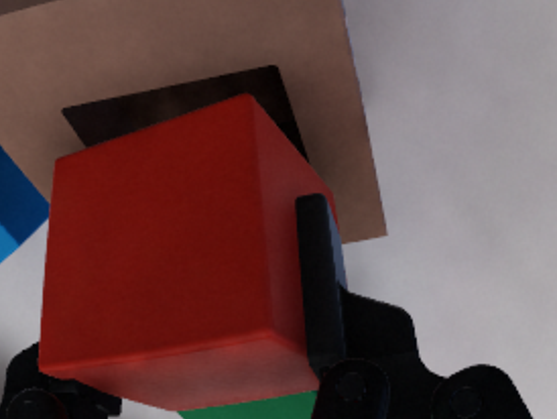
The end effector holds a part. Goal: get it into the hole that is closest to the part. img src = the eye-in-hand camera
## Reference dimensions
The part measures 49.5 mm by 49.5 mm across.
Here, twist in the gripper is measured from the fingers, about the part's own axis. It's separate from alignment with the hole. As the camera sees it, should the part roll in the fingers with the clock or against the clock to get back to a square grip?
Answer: with the clock
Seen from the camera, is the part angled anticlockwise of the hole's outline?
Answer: Yes
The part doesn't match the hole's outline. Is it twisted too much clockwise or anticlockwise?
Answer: anticlockwise
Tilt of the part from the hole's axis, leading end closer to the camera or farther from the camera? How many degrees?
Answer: Closer, 5.1°
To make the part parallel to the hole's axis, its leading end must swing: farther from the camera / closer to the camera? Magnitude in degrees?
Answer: Farther, 5.1°
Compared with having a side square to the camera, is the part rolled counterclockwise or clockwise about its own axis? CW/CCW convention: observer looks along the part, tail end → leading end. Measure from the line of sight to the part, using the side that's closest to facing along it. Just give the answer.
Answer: Counterclockwise
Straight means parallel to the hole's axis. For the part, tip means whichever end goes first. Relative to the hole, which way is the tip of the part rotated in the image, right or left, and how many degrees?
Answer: Left, 2.5 degrees
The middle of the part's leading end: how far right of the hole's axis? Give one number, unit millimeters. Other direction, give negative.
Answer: +0.5
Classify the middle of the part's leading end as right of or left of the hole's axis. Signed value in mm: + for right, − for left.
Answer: +0.5
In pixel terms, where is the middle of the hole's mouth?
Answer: [198, 155]
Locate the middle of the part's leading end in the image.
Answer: [200, 176]
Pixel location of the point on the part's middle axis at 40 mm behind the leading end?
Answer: [207, 340]
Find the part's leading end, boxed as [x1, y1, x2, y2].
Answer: [52, 87, 334, 237]
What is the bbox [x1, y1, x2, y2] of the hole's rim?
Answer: [58, 63, 319, 223]
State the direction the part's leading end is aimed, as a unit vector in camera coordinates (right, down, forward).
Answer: [-0.07, -0.76, 0.65]
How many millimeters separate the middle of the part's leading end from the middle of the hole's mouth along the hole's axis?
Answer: 6.1 mm
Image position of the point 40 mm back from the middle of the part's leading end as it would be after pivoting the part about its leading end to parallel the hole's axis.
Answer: [199, 334]
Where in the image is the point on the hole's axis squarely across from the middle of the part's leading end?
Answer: [198, 176]
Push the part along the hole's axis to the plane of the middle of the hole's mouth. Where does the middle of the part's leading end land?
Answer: [200, 156]
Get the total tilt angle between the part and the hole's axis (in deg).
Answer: 5.7°
